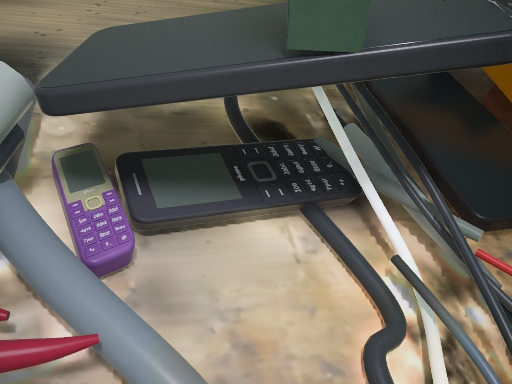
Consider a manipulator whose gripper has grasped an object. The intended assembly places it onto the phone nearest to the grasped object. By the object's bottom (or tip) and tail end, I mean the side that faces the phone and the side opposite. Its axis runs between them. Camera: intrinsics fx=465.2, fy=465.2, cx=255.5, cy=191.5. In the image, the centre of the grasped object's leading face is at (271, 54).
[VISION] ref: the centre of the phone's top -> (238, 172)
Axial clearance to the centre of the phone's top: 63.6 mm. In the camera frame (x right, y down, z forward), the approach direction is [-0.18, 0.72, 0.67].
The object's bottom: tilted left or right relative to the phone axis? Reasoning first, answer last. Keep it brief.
Bottom at (271, 54)
10 mm back along its center line: (268, 28)
If it were straight, that would be at (276, 30)
The difference has a component of 8.6 px left
At about 2.64 px/mm, that's 8.6 / 2.64 = 3.3 mm
Its tail end leans asin(3.3 / 10) = 19° that way, so its bottom points right
So: Right
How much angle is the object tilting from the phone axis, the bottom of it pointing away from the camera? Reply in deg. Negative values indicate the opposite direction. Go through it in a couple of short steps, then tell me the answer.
Bottom at (271, 54)
10 mm back along its center line: (268, 28)
If it were straight, that would be at (276, 30)
The difference has a component of 1.2 px away from the camera
At about 1.1 px/mm, that's 1.2 / 1.1 = 1.1 mm
Its tail end leans asin(1.1 / 10) = 6° that way, so its bottom points towards the camera
So: -6
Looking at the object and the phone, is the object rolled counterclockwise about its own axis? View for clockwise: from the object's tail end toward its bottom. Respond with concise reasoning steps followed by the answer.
Across its bottom, its midline runs from (74, 79) to (492, 26)
Matched to the phone, that would run from (58, 110) to (450, 7)
So it's rolled about 22° clockwise
So: No
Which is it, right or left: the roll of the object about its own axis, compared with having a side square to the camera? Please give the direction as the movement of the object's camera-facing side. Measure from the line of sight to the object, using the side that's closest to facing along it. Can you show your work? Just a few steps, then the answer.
Across its bottom, its midline runs from (74, 79) to (492, 26)
Square to the camera, that would run from (69, 84) to (486, 22)
So it's rolled about 4° left
So: Left
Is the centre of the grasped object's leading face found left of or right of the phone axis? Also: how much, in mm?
3.8 mm right
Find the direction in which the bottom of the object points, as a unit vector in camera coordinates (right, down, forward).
[0.14, 0.81, 0.57]
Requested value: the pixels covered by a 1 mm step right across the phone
2.1
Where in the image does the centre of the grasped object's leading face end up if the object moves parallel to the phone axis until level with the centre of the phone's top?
(245, 174)
